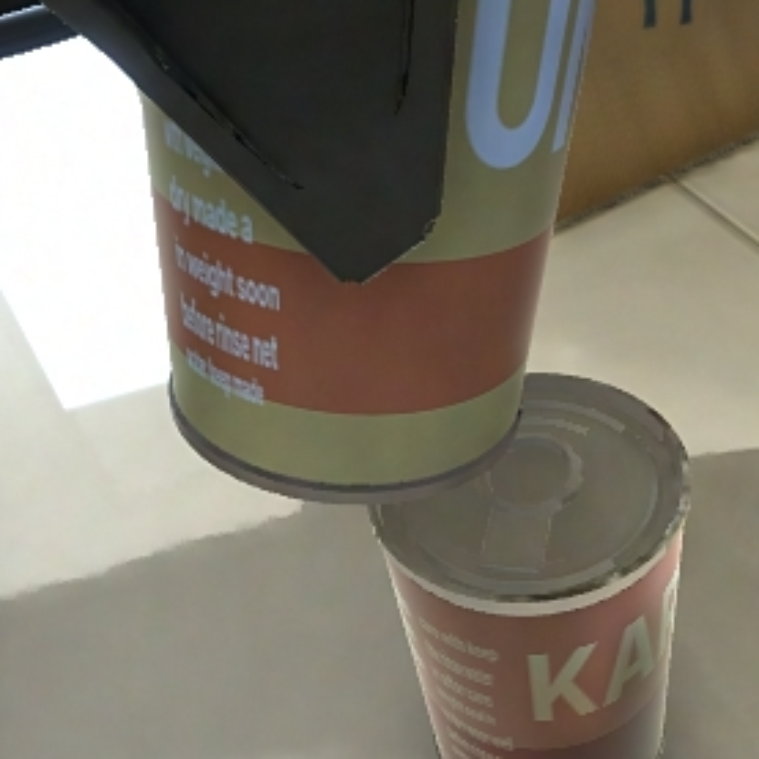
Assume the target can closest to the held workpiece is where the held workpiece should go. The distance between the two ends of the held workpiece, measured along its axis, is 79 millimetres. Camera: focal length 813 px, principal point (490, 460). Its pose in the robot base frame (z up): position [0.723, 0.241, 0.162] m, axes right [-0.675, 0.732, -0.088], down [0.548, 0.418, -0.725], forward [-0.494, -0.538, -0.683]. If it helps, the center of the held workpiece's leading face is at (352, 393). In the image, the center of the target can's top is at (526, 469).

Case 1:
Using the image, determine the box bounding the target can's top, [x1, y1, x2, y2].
[366, 371, 692, 601]

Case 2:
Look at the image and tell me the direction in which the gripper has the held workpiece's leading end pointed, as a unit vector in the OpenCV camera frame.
[-0.14, 0.78, 0.61]

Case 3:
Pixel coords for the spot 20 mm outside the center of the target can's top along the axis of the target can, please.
(518, 373)

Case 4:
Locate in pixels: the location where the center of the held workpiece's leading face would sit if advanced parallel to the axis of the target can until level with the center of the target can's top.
(371, 466)

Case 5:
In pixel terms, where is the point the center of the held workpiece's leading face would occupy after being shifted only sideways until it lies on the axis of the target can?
(520, 394)

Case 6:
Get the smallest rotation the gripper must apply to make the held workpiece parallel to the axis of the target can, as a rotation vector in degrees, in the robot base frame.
[6, 13, 0]

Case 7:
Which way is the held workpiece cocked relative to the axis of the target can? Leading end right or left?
left

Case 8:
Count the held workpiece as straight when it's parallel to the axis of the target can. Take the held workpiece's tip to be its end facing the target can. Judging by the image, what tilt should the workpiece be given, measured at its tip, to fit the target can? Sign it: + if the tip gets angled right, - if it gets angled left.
14°

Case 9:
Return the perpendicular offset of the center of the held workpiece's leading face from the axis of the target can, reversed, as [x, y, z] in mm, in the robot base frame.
[-15.5, 21.6, 0.0]

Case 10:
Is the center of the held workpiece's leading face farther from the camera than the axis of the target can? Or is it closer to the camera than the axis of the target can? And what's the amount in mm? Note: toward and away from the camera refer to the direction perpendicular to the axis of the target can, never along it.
7 mm farther

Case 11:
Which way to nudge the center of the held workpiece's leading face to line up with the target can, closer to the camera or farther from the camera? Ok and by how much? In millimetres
7 mm closer

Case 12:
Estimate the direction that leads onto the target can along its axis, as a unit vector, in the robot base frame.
[0.00, 0.00, -1.00]

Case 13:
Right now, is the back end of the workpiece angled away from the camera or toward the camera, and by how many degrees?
Away from the camera, 3 degrees

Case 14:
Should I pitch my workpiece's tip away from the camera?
Yes.

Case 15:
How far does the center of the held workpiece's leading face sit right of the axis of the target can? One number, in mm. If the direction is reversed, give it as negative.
-26

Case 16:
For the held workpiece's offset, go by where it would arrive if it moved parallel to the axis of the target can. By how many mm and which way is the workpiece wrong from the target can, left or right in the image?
26 mm left
